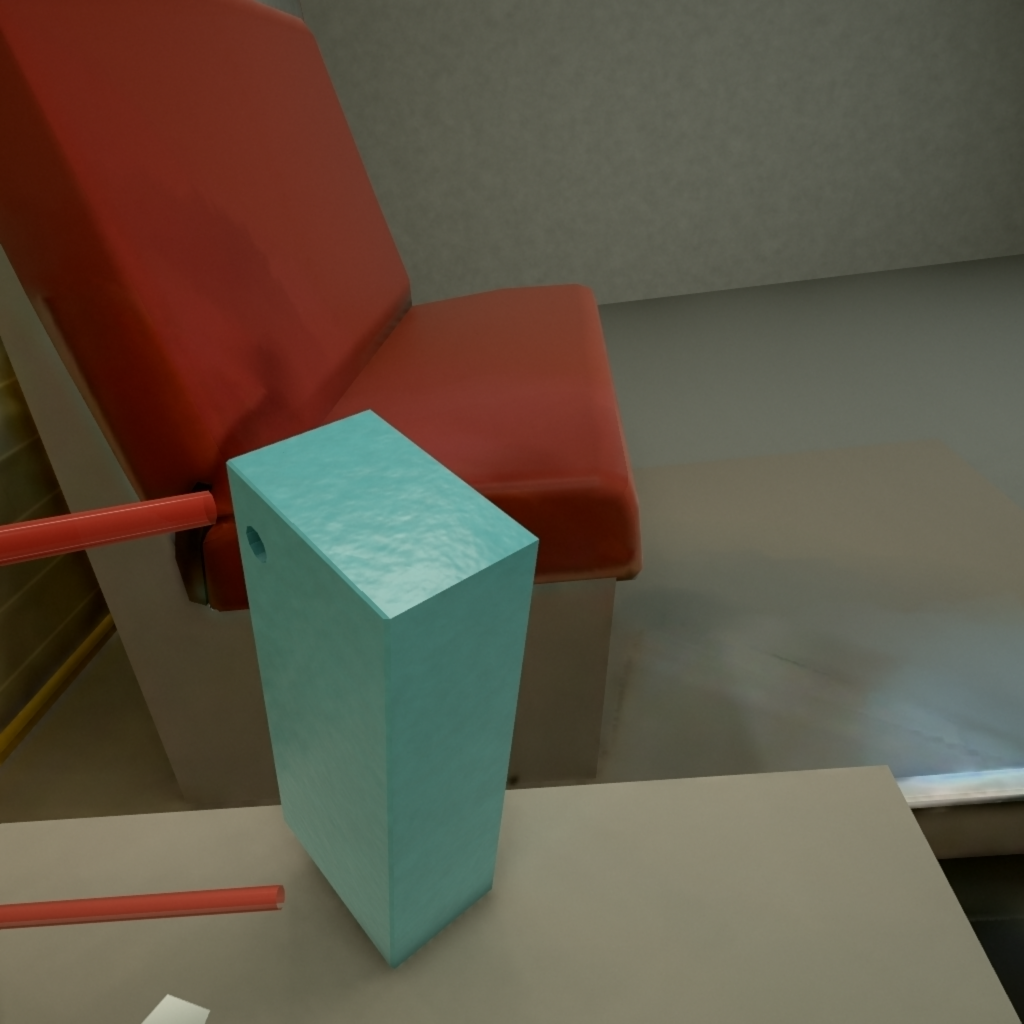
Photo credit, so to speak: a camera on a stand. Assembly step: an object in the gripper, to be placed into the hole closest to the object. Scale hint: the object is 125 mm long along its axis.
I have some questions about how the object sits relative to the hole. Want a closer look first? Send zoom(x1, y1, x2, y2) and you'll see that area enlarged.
zoom(20, 360, 310, 650)
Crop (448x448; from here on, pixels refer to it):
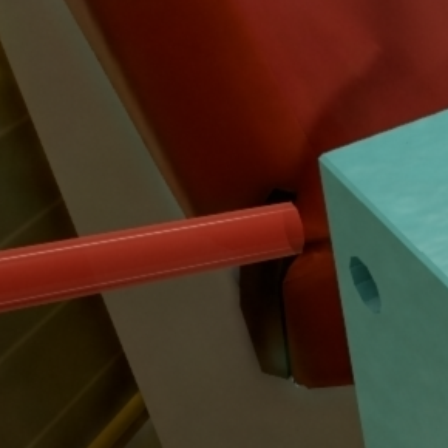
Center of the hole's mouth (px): (365, 285)
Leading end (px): (293, 228)
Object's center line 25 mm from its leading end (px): (18, 278)
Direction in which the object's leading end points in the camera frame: [0.76, -0.18, 0.62]
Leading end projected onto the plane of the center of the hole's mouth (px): (347, 207)
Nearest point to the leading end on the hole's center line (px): (313, 307)
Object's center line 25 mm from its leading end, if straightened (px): (33, 328)

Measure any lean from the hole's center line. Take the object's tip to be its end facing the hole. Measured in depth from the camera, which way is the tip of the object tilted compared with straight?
Away from the camera

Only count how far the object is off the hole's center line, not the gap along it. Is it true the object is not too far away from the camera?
Yes

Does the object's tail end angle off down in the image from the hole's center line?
No

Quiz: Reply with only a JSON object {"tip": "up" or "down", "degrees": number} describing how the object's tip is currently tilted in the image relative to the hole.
{"tip": "down", "degrees": 11}
